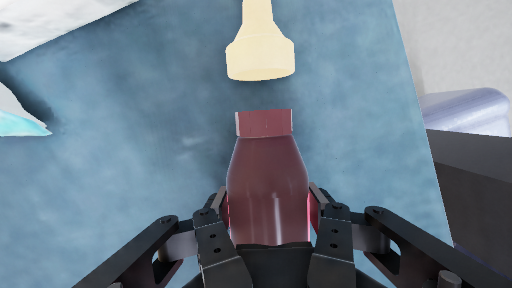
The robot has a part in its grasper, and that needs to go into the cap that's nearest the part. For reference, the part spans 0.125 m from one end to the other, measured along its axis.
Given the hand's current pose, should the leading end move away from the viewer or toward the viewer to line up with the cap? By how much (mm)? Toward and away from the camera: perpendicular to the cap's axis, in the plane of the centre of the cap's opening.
Hard to tell from this view: probably between 9 mm toward and 6 mm away. A closer look or another angle would help.

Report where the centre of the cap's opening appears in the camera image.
[261, 75]

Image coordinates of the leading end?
[263, 110]

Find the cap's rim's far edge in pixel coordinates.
[261, 79]

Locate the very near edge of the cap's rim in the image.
[260, 68]

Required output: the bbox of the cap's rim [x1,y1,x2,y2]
[231, 68, 291, 80]

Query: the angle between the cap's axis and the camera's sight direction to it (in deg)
80 degrees

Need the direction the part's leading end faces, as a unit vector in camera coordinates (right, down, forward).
[-0.06, -0.99, -0.14]

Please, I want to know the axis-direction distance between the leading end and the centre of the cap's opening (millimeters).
23 mm

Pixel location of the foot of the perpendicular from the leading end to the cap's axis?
[263, 110]

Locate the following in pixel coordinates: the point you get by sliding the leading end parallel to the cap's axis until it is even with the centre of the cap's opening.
[261, 74]
